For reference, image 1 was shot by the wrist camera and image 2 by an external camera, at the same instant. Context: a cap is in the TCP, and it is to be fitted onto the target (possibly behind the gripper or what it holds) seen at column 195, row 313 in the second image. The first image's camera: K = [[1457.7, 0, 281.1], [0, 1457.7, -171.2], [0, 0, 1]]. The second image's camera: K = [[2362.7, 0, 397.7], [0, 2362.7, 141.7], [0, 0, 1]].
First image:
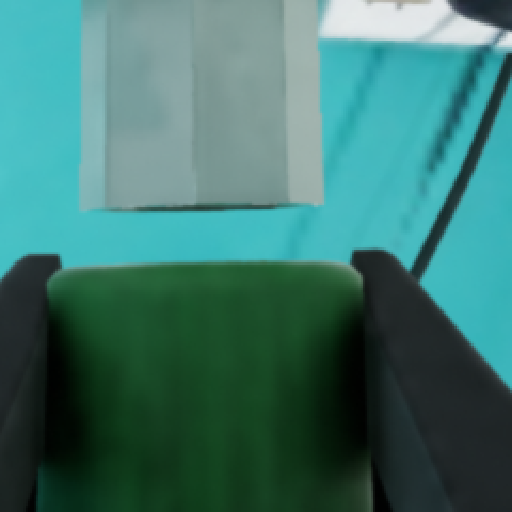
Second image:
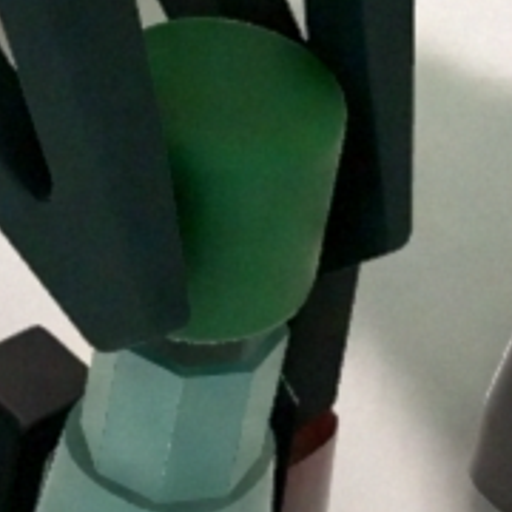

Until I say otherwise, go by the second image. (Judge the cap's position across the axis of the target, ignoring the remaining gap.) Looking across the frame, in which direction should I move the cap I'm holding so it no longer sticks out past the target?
To the right.
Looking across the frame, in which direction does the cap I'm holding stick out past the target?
To the left.
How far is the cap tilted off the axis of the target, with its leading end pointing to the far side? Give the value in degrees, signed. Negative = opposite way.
-1
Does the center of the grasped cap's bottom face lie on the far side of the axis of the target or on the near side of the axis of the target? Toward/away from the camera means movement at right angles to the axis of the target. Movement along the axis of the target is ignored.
Far side
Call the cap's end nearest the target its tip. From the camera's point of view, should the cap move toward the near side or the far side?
Toward the near side.
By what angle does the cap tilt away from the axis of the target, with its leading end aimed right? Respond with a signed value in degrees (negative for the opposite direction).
1
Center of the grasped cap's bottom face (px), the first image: (204, 265)
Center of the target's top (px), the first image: (201, 208)
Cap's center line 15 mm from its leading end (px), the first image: (205, 492)
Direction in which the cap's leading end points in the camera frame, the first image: [-0.02, -0.95, 0.31]
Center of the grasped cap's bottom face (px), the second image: (192, 269)
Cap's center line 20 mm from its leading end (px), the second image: (219, 100)
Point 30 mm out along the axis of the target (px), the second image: (246, 62)
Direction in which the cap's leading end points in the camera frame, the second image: [-0.17, 0.79, 0.59]
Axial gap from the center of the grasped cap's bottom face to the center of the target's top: 4 mm
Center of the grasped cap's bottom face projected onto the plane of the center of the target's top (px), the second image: (186, 301)
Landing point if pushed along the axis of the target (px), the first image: (204, 207)
